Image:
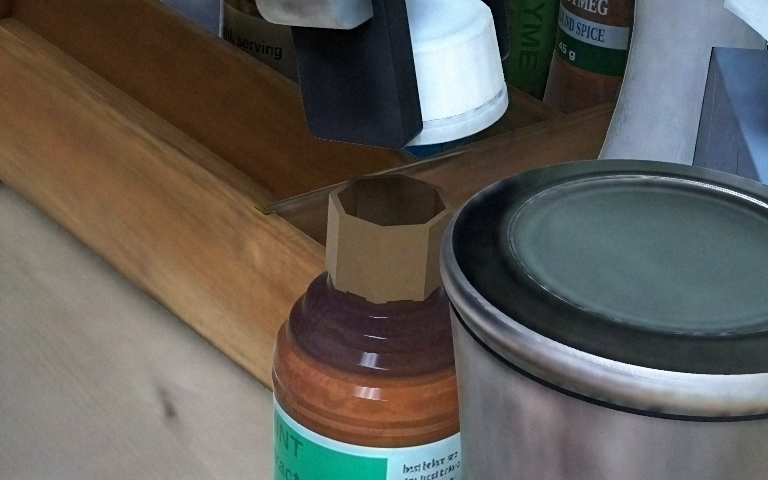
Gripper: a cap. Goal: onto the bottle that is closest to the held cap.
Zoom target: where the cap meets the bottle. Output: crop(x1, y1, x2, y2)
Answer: crop(300, 0, 620, 320)
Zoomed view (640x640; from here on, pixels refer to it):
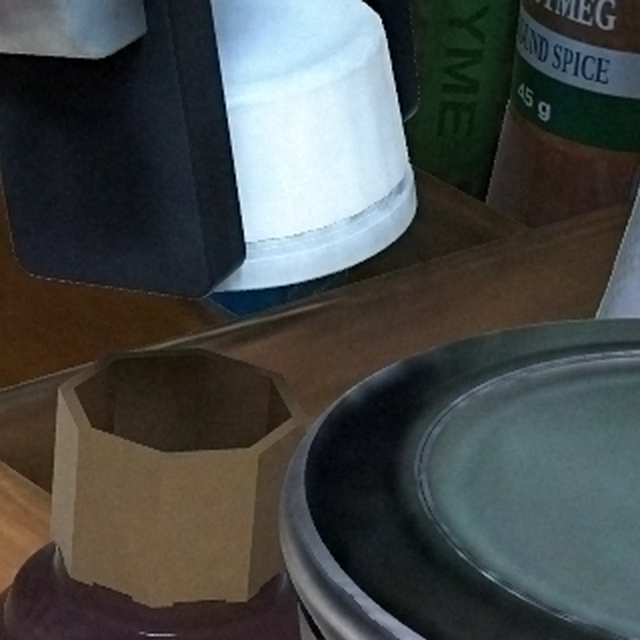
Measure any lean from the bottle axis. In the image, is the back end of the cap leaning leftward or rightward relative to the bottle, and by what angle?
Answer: Leftward, 11.2°
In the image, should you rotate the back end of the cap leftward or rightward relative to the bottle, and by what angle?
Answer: Rightward, 11.2°
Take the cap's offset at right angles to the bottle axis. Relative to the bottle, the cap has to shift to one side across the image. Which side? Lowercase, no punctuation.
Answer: left
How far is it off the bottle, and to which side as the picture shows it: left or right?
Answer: 6 mm to the right
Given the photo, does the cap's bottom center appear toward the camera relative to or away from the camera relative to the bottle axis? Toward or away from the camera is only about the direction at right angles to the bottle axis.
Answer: Toward
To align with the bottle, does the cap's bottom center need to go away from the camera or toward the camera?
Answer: Away
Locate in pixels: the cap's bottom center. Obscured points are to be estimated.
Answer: [260, 221]
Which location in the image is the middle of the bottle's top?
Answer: [182, 402]
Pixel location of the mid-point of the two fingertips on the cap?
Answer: [221, 199]
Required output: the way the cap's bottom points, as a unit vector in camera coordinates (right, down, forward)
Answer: [0.13, 0.87, 0.47]
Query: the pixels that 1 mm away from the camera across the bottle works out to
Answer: 4.6
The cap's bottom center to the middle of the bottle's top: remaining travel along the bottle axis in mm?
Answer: 21 mm
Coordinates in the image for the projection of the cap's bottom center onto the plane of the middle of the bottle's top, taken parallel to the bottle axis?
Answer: [244, 420]
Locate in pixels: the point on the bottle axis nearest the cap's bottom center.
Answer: [197, 204]
